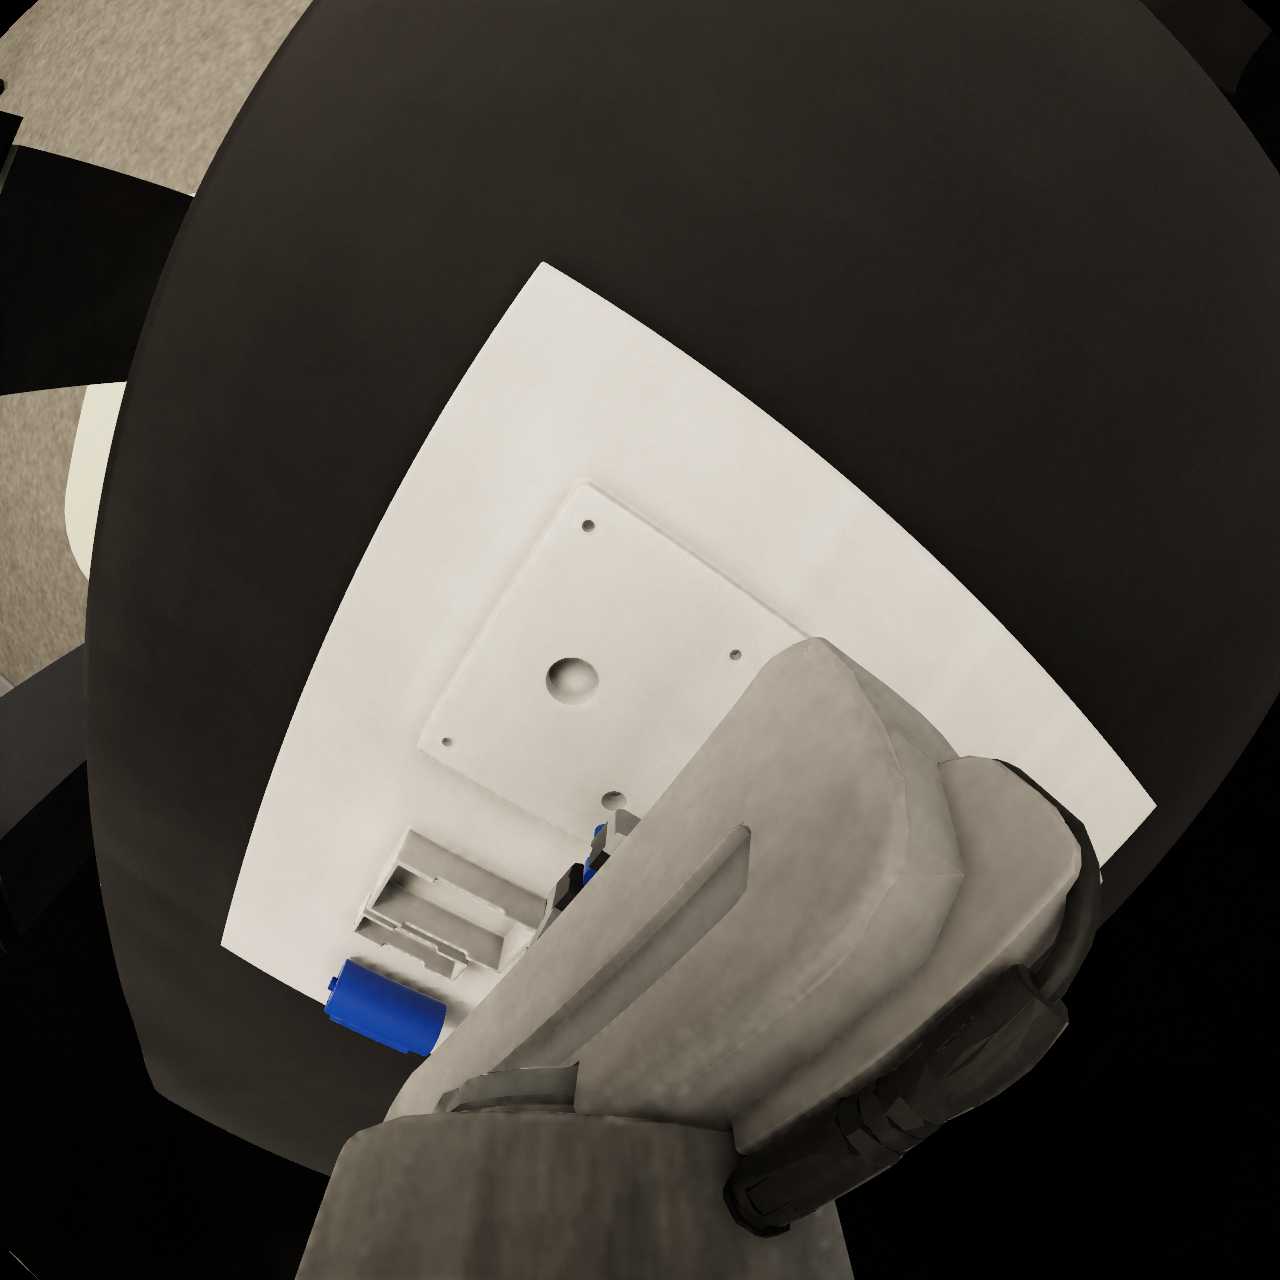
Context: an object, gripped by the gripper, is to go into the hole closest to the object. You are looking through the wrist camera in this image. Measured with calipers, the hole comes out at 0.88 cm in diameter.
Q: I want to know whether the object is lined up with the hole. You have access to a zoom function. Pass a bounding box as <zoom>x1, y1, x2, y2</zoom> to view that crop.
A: <zoom>570, 760, 670, 860</zoom>
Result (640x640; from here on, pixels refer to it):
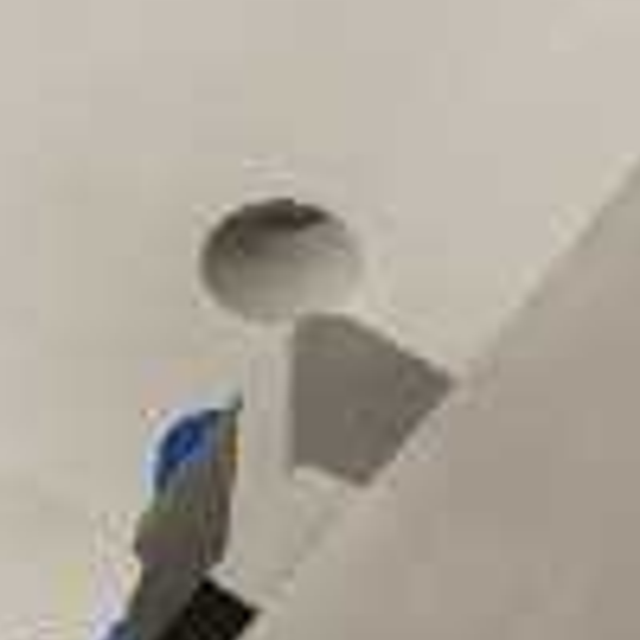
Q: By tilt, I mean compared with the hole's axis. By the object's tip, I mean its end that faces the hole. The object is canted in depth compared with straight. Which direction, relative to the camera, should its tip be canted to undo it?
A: Toward the camera
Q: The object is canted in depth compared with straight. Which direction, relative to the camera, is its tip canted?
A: Away from the camera
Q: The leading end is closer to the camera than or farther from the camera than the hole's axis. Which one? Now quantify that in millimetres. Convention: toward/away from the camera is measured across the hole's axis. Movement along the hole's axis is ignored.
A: Farther, 7.1 mm
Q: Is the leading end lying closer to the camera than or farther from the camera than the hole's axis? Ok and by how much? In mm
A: Farther, 7.1 mm
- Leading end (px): (229, 467)
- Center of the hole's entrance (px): (282, 266)
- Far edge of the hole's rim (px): (279, 328)
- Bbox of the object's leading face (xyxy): [156, 406, 302, 526]
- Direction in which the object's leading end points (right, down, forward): [-0.02, -0.26, 0.97]
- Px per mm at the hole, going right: 17.8
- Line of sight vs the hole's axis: 38°
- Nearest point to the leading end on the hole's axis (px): (279, 370)
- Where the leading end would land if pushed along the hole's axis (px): (234, 362)
